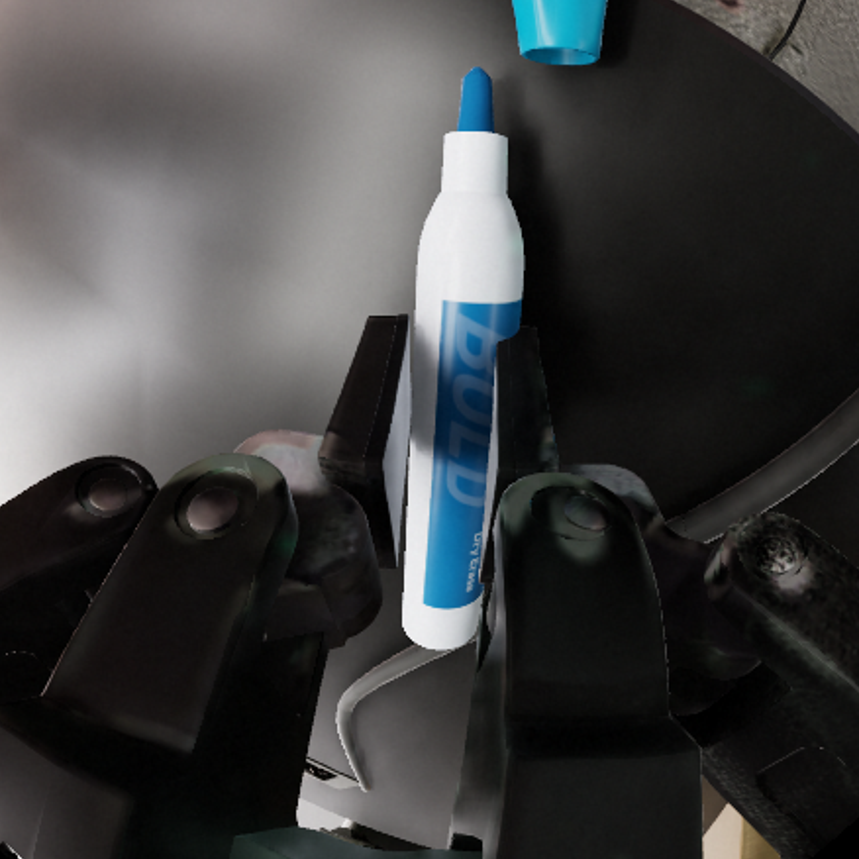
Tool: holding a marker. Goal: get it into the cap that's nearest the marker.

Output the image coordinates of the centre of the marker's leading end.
(477, 68)

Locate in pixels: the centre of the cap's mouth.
(559, 56)

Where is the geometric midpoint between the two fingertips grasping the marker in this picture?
(461, 366)

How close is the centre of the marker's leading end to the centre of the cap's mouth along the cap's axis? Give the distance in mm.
2.0 mm

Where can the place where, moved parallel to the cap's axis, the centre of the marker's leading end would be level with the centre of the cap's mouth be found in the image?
(477, 57)

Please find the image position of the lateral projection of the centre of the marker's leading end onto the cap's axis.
(560, 68)

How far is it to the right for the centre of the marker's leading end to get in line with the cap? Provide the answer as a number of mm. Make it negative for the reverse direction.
+13.1

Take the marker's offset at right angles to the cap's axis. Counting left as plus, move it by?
-13.1 mm

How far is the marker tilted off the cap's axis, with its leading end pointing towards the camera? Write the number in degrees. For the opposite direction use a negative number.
-7
